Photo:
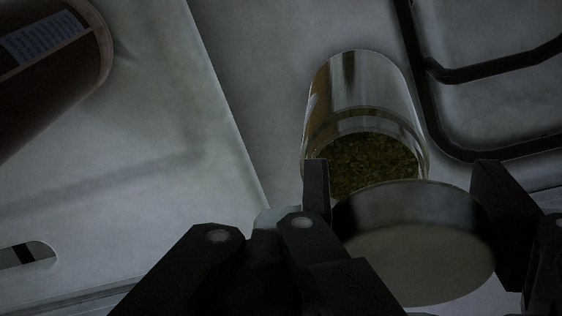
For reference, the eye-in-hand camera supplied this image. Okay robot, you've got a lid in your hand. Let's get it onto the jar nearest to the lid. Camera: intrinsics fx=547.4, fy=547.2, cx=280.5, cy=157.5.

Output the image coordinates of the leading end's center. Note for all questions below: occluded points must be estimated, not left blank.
[404, 228]
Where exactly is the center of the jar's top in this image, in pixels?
[365, 183]
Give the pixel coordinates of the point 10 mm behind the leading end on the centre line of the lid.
[407, 259]
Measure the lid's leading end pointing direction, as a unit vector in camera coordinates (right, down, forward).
[0.05, -0.75, 0.66]
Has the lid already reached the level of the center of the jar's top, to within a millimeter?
No
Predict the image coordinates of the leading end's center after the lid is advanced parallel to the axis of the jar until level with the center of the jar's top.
[397, 187]
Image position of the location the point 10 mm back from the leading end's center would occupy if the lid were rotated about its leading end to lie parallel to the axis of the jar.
[407, 249]
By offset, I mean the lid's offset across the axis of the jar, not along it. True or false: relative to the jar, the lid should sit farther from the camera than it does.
False
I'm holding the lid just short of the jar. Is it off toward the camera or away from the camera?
It's off away from the camera.
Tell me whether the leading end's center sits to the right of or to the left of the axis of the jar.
Right
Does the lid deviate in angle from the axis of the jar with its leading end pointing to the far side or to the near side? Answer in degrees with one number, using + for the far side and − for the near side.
-23
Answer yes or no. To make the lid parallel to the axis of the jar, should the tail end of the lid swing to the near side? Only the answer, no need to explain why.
Yes
